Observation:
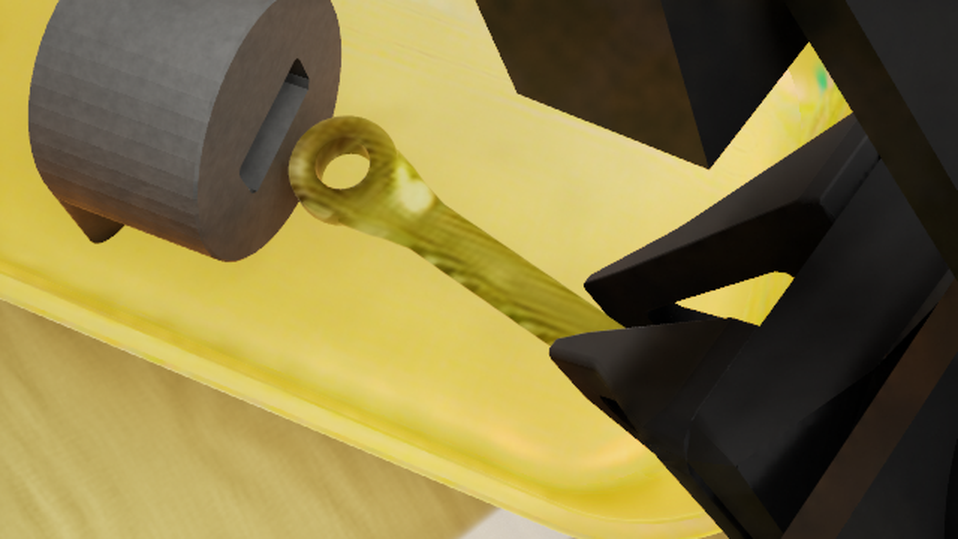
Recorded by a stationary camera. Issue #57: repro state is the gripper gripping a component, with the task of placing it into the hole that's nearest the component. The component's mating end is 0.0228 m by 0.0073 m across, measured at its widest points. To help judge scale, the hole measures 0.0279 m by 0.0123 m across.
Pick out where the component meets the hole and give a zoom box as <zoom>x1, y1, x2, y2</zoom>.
<zoom>230, 0, 730, 500</zoom>
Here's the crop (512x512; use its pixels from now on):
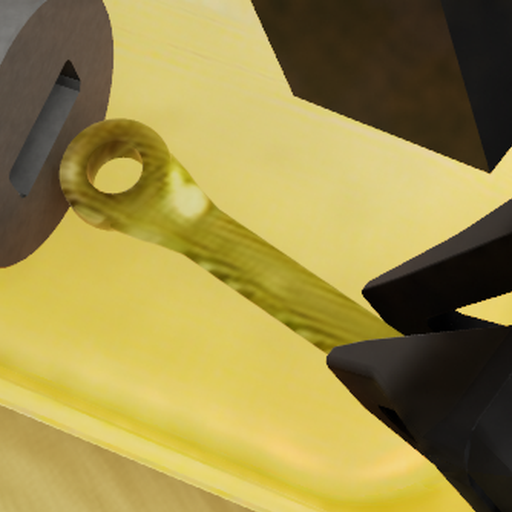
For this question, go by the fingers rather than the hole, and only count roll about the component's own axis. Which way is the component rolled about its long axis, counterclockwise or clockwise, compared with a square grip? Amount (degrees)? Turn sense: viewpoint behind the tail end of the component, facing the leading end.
counterclockwise, 3°
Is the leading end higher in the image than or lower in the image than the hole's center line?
lower
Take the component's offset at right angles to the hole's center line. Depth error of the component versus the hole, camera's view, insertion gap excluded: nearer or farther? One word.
farther
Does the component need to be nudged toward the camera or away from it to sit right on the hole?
Toward it
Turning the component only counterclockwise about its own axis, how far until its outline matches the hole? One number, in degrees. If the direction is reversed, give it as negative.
+2
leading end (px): (75, 145)
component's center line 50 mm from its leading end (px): (270, 277)
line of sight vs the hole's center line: 66°
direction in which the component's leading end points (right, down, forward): [-0.79, -0.54, 0.28]
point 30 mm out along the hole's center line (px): (182, 177)
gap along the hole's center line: 4.1 mm
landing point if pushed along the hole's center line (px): (57, 139)
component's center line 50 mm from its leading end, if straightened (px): (301, 224)
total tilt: 14°
